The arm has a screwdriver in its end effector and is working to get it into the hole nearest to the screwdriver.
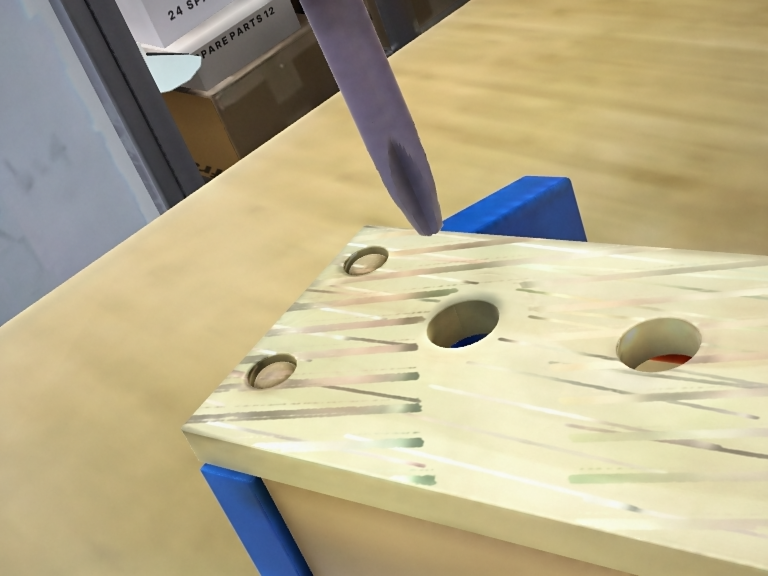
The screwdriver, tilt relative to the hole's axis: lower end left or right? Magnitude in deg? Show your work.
Lower end at (431, 230)
30 mm back along its center line: (371, 92)
If it were straight, that would be at (380, 87)
The difference has a component of 10.3 px left
At about 5.89 px/mm, that's 10.3 / 5.89 = 1.7 mm
Its tail end leans asin(1.7 / 30) = 3° that way, so its lower end points right
Answer: Right, 3 deg
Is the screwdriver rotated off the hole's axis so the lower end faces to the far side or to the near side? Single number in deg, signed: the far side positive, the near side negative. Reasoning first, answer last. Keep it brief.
Lower end at (431, 230)
30 mm back along its center line: (371, 92)
If it were straight, that would be at (380, 87)
The difference has a component of 1.1 px to the near side
At about 2.34 px/mm, that's 1.1 / 2.34 = 0.5 mm
Its tail end leans asin(0.5 / 30) = 1° that way, so its lower end points to the far side
Answer: +1
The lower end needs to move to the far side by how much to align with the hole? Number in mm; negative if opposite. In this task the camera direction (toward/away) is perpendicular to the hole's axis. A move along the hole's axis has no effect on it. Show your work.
Lower end at (431, 230), hole at (462, 322)
Gap along the axis ≈ 23.8 mm
Pushed straight in, it lands at (467, 328)
Its miss has a component of 7.1 px to the near side
Scale that way ≈ 2.97 px/mm
Offset = 7.1 / 2.97 = 2.4 mm
Answer: +2.4
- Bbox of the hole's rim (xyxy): [427, 299, 498, 347]
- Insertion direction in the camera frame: [0.31, 0.78, 0.54]
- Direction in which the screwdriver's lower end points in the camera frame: [0.36, 0.75, 0.55]
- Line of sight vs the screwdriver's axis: 59 deg
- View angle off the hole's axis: 55 deg
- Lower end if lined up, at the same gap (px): (427, 224)
